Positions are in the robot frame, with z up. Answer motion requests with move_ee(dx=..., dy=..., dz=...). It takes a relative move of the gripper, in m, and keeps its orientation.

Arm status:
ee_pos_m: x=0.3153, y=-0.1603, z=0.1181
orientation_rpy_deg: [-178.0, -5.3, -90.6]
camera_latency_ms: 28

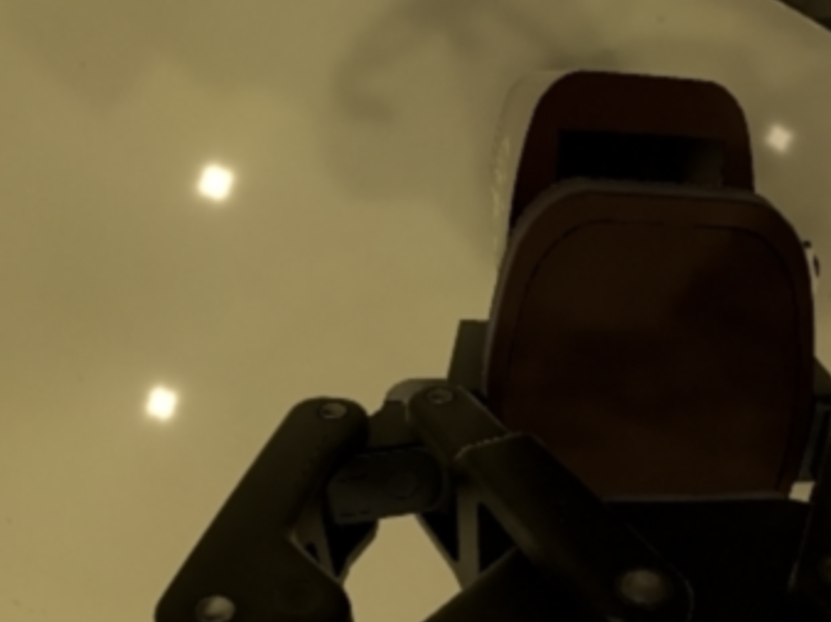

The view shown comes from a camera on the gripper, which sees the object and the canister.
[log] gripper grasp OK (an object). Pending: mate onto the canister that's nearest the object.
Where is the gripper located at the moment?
x=0.3153, y=-0.1603, z=0.1181
